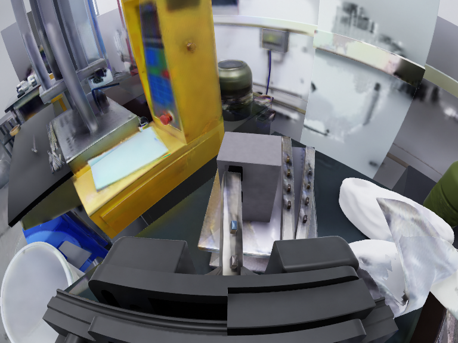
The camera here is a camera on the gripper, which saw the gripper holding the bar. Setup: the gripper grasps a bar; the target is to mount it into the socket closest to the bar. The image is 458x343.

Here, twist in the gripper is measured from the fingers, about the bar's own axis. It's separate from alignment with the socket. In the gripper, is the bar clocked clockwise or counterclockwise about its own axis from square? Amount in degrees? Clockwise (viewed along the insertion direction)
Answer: 9° clockwise

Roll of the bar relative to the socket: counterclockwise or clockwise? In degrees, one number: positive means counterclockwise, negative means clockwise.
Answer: -11

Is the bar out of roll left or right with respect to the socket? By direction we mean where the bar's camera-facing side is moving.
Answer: Right

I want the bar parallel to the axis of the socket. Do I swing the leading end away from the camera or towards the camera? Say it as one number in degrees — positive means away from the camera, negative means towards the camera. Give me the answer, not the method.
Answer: 0

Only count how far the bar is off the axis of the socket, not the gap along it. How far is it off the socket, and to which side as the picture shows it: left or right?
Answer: 2 mm to the left

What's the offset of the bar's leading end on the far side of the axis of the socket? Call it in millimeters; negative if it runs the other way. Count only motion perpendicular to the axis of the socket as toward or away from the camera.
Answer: 1

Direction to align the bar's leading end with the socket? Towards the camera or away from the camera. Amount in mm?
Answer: 1 mm towards

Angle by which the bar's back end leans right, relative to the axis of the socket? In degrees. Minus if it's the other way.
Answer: 10

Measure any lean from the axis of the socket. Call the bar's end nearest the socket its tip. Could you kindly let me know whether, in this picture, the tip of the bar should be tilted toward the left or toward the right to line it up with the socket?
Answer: The tip should be tilted toward the right.

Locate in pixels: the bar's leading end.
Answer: (230, 178)

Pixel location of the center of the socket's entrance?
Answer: (233, 173)

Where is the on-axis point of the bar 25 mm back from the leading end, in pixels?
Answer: (230, 199)

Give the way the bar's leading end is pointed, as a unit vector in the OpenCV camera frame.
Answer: [0.00, -0.76, 0.64]

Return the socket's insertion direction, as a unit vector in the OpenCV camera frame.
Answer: [0.18, -0.74, 0.65]

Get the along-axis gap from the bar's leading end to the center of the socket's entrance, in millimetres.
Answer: 6

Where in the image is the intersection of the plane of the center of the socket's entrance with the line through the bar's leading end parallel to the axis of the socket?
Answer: (231, 173)

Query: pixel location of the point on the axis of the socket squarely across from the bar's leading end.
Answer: (232, 178)
